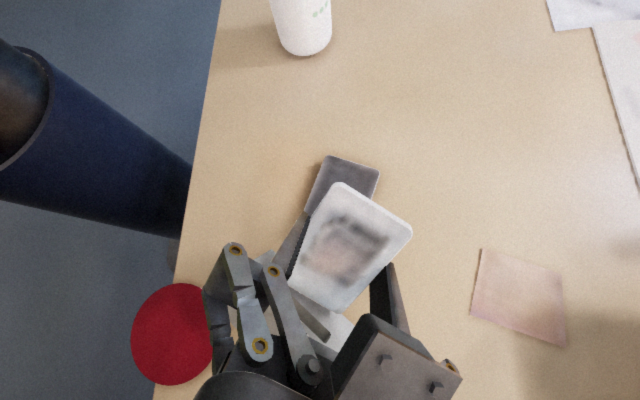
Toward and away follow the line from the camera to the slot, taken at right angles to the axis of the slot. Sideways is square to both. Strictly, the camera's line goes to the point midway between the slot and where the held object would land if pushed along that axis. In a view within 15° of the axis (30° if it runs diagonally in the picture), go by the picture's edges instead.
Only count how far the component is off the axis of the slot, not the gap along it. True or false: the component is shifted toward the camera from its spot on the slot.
False
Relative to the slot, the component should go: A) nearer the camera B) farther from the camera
A
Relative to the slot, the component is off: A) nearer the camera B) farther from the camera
B
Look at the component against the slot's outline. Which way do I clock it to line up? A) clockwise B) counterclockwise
A
